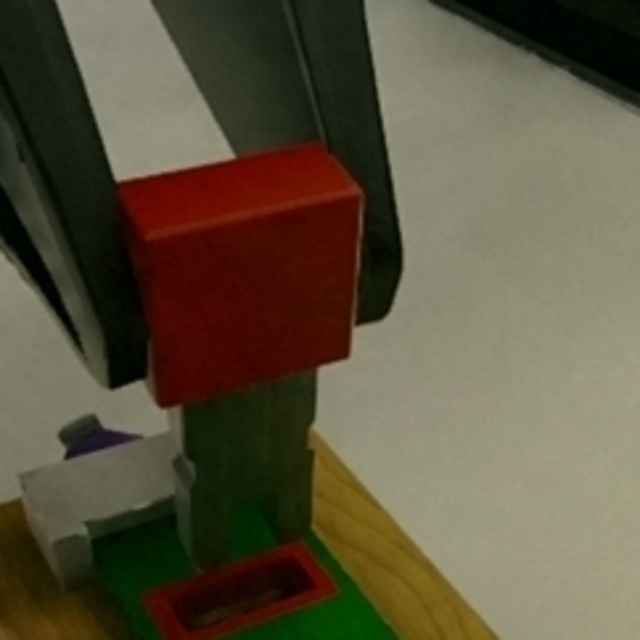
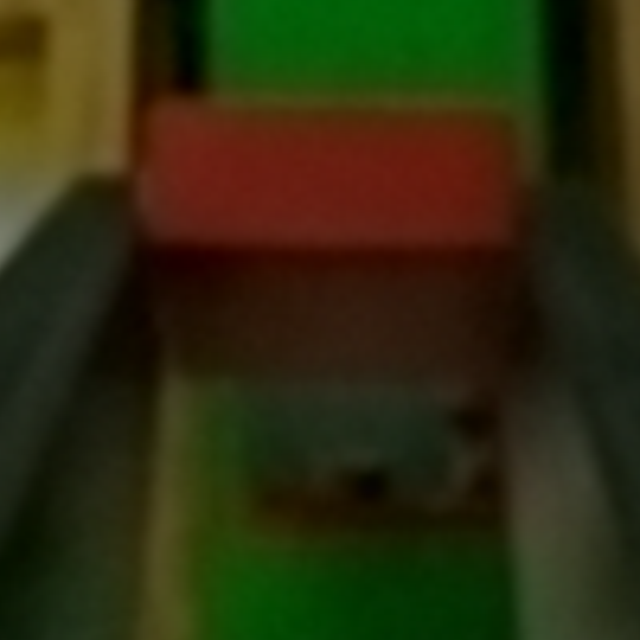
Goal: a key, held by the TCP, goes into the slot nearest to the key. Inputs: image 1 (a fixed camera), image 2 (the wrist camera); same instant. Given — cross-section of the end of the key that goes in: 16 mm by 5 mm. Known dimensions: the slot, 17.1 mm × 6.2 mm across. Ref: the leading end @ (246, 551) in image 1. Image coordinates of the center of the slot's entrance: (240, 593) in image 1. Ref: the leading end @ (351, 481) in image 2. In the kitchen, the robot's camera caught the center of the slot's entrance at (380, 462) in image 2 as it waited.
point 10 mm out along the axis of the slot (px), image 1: (234, 533)
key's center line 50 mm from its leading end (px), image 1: (238, 205)
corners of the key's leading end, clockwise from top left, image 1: (188, 558), (292, 525), (303, 543), (198, 578)
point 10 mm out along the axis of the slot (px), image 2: (377, 438)
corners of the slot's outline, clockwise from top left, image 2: (268, 423), (491, 418), (494, 502), (268, 506)
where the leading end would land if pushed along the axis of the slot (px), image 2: (353, 491)
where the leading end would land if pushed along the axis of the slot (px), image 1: (249, 578)
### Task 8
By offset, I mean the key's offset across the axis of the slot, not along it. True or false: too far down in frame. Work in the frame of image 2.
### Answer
True
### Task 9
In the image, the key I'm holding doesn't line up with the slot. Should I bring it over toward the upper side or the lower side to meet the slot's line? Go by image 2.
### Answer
upper
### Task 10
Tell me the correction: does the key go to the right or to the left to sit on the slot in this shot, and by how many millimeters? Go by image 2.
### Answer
To the right, 2.1 millimeters
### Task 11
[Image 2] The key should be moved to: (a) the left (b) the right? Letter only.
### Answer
b
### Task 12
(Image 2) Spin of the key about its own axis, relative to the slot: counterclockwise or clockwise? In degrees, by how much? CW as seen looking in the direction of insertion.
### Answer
clockwise, 2°
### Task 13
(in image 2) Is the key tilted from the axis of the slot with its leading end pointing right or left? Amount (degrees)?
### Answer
left, 1°
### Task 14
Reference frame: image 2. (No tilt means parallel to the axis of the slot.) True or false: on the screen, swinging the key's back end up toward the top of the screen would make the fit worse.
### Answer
True
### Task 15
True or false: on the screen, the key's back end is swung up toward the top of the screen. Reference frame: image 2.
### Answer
True
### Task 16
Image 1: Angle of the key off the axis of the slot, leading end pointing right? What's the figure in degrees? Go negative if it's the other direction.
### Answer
-2
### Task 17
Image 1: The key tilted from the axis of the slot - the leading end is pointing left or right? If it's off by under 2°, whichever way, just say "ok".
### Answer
left
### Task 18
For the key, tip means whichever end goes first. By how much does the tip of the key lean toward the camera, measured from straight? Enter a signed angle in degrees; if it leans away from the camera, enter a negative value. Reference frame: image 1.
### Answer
-10°
